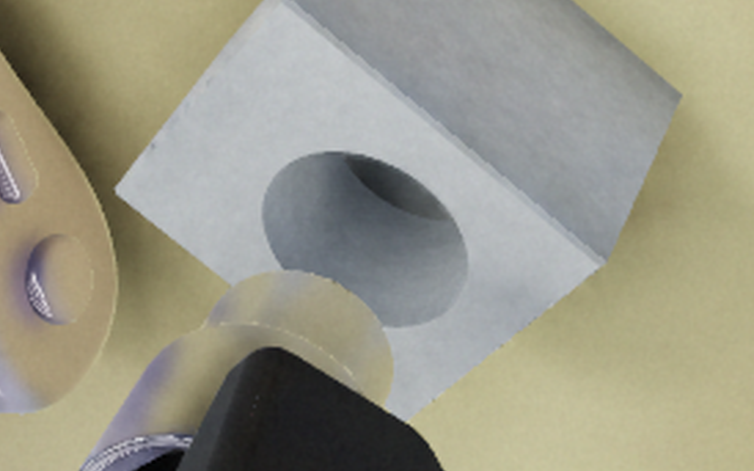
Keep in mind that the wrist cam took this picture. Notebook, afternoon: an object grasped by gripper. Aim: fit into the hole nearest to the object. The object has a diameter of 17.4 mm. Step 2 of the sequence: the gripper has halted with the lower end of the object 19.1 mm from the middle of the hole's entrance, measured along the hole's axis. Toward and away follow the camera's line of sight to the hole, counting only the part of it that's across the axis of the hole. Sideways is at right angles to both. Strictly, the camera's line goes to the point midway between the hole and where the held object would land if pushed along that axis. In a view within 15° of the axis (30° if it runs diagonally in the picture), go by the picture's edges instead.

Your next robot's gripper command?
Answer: Tilt the object's tail end 15 degrees farther from the camera, pivoting on its leading end. Move the object 5.8 mm farther from the camera. Then slide it straight in.

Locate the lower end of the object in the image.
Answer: (299, 355)

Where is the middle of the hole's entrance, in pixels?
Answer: (363, 242)

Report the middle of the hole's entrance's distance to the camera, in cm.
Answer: 16.1 cm

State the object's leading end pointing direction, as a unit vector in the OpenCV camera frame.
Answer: [0.22, -0.46, 0.86]

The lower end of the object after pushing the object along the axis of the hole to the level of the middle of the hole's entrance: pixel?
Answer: (392, 199)

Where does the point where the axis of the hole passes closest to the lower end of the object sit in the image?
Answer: (270, 397)
